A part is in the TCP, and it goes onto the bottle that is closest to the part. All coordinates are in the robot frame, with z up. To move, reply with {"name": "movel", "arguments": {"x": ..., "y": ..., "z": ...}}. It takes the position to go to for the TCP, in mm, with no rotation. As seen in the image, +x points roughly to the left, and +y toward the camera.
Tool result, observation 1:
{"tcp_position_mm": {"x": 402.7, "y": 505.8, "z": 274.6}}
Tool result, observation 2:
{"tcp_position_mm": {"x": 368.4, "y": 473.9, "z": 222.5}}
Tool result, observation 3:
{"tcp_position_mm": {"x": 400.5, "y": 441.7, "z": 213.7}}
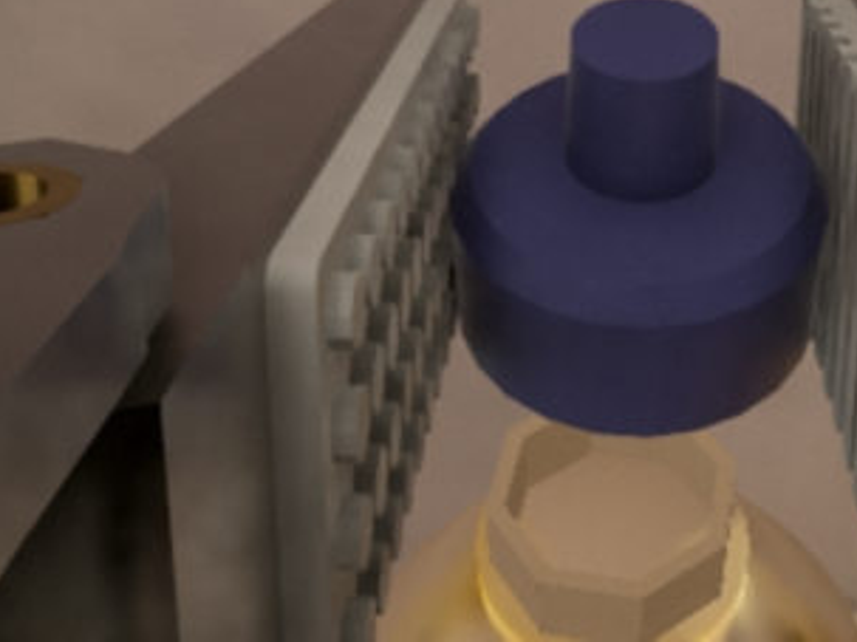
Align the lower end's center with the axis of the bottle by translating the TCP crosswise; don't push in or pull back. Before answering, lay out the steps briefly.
Now at {"x": 400.5, "y": 441.7, "z": 213.7}
Move by {"x": 1.6, "y": 1.7, "z": 0.0}
x: 400.5 + 1.6 = 402.1
y: 441.7 + 1.7 = 443.4
z: 213.7 + 0.0 = 213.7
Answer: {"name": "movel", "arguments": {"x": 402.1, "y": 443.4, "z": 213.7}}

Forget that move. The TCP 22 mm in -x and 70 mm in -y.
{"name": "movel", "arguments": {"x": 378.5, "y": 371.7, "z": 213.7}}
